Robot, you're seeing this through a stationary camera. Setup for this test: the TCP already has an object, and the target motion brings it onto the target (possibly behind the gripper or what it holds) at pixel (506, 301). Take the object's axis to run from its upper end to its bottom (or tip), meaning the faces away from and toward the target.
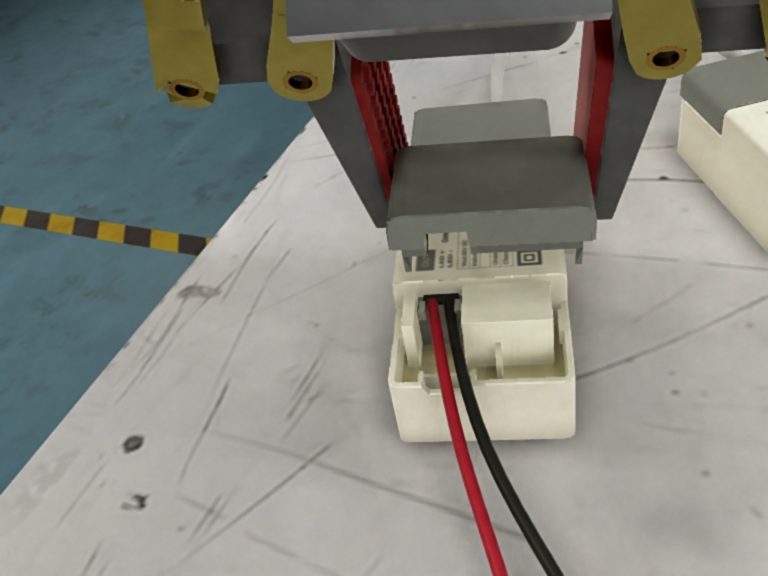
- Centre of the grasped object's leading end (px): (491, 237)
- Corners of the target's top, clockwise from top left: (461, 285), (550, 279), (554, 319), (461, 324)
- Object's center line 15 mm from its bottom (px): (488, 179)
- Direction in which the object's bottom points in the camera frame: [0.13, 0.74, 0.66]
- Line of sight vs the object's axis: 51.1°
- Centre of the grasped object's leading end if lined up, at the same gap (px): (502, 246)
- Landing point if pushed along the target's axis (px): (496, 292)
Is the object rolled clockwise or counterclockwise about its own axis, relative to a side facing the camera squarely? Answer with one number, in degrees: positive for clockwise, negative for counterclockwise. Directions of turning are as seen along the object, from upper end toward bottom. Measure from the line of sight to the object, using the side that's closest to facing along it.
+1.4
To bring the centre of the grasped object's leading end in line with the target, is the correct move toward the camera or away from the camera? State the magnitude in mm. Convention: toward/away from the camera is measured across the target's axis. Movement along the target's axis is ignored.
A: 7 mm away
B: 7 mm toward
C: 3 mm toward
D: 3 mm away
C
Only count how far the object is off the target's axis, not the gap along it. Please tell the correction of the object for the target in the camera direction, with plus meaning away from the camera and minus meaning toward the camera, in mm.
-3 mm
